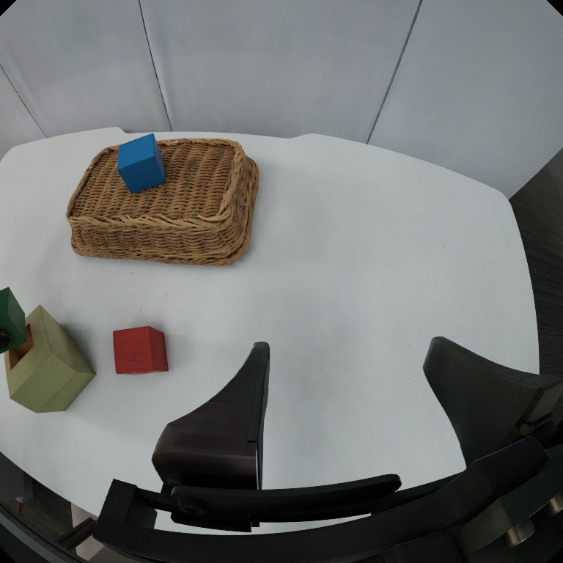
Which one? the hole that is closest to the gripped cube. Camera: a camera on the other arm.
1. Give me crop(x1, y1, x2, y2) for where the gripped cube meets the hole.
crop(0, 300, 100, 400)
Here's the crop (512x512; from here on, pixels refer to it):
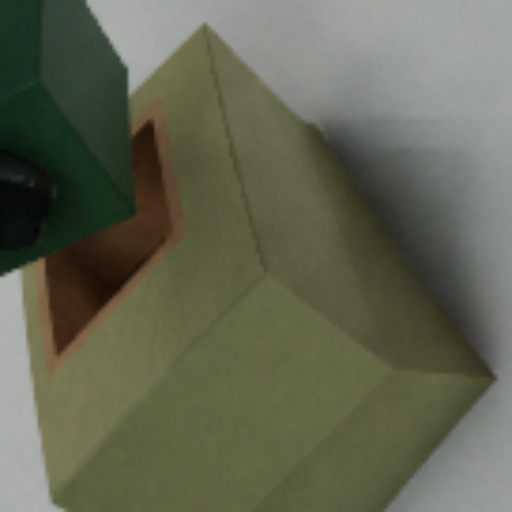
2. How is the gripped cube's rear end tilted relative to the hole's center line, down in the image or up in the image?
Up
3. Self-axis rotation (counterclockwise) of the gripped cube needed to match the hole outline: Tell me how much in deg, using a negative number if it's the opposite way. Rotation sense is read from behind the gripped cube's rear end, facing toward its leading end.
9
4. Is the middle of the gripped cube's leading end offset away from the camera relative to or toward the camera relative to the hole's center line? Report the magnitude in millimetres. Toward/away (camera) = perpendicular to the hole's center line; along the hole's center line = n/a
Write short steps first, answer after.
Leading end at [57, 173], hole at [102, 233]
Gap along the axis ≈ 20.5 mm
Pushed straight in, it lands at [110, 220]
Its miss has a component of 0.7 px toward the camera
Scale that way ≈ 1.72 px/mm
Offset = 0.7 / 1.72 = 0.4 mm
Answer: Toward, 0.4 mm
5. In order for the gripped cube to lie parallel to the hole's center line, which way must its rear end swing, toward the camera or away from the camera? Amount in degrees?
Away, 15 deg
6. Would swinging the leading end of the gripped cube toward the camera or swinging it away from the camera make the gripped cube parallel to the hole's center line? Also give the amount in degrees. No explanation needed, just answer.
Toward, 15 deg
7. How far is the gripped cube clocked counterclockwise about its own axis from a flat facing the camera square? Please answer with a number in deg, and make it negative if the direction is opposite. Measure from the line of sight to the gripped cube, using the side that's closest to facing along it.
-29
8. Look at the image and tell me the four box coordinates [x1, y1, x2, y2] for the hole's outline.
[41, 116, 174, 359]
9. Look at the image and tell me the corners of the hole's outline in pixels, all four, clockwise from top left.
[152, 116], [174, 234], [56, 359], [41, 231]
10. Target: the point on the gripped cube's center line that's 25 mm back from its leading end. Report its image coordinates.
[9, 107]
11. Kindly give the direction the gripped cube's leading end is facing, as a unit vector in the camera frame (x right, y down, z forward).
[-0.20, 0.73, 0.66]
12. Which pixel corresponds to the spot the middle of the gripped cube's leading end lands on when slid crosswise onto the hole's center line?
[48, 186]
